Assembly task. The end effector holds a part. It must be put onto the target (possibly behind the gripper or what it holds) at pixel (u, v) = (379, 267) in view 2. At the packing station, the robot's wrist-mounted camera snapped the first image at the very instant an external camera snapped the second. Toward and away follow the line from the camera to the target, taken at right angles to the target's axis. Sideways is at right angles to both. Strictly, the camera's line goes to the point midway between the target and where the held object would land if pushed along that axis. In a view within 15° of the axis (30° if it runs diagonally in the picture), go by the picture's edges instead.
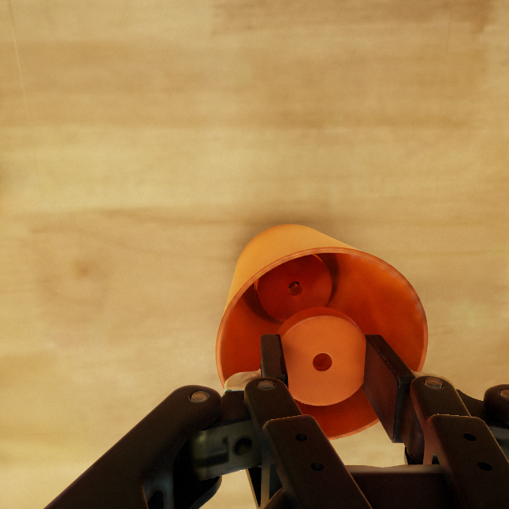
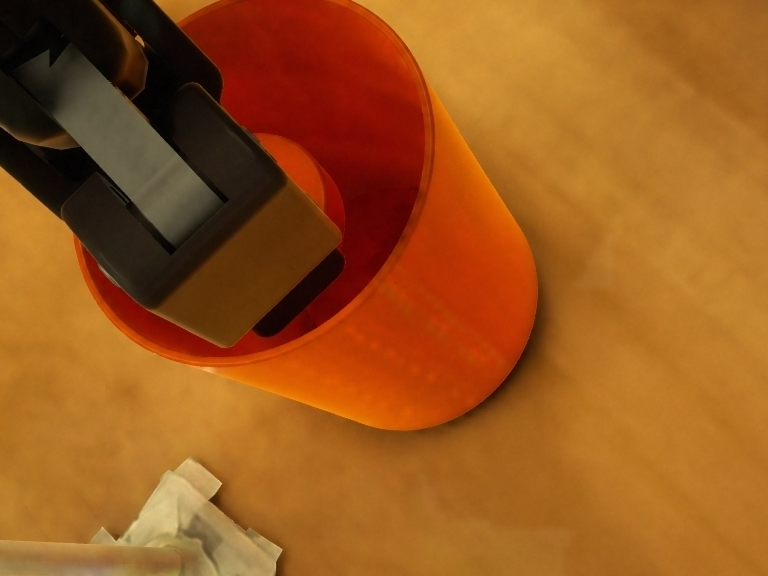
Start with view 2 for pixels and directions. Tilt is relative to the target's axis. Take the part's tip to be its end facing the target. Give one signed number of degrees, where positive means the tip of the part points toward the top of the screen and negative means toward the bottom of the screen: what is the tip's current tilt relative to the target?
-5
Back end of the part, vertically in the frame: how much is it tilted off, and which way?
5°, up
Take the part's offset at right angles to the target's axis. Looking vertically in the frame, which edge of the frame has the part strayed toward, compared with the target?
The bottom edge
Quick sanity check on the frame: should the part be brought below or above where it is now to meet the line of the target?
Above
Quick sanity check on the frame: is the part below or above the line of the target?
Below
